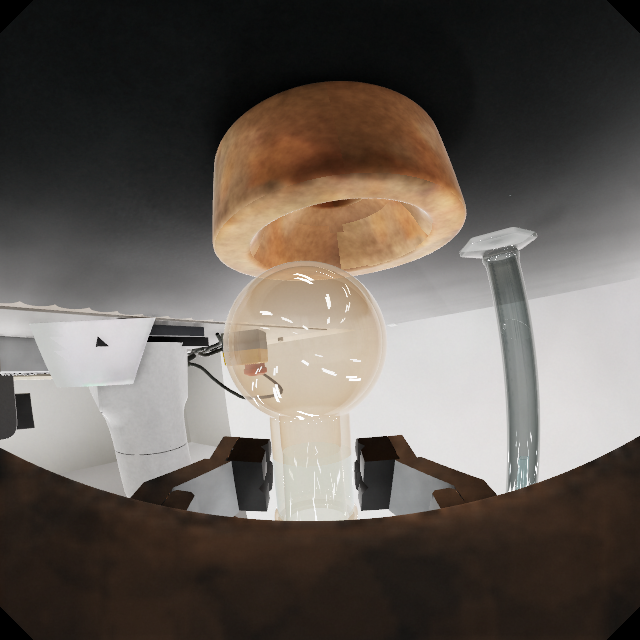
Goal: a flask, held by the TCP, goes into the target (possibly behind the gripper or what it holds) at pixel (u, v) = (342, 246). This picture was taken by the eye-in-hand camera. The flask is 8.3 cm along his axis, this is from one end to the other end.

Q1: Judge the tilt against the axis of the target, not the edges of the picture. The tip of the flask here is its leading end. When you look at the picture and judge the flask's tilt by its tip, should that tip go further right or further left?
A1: The tip should go further left.
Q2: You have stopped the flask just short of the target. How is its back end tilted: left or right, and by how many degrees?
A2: Left, 4°
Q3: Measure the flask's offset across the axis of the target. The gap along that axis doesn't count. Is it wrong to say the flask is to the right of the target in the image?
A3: Yes
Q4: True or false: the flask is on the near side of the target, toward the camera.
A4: False
